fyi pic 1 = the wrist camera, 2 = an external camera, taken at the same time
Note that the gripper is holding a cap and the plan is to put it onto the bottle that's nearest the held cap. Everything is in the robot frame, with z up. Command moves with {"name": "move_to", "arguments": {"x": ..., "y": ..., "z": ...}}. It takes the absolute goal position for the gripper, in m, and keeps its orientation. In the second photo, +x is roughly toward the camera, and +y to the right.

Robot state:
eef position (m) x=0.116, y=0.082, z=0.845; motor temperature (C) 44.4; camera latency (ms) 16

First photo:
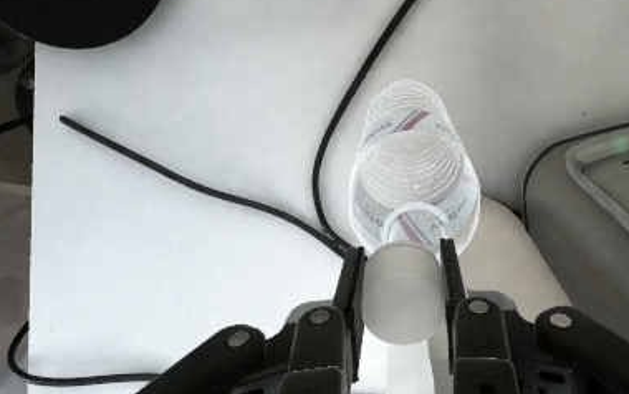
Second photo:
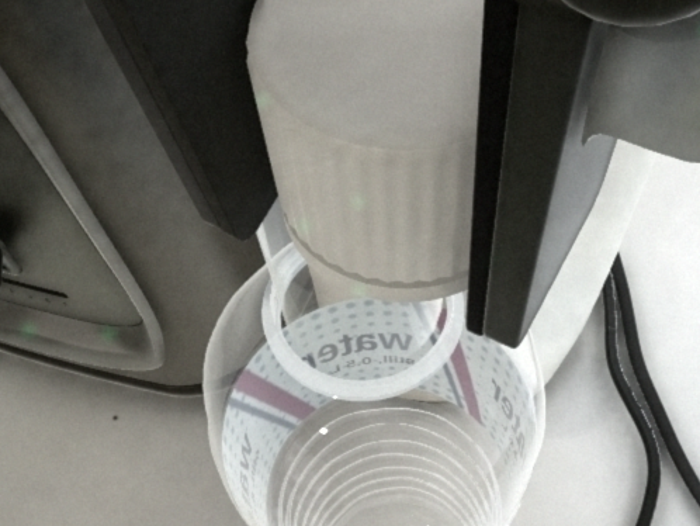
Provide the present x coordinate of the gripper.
0.116
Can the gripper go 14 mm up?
{"name": "move_to", "arguments": {"x": 0.116, "y": 0.082, "z": 0.859}}
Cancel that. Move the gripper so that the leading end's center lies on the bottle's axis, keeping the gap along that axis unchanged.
{"name": "move_to", "arguments": {"x": 0.116, "y": 0.076, "z": 0.845}}
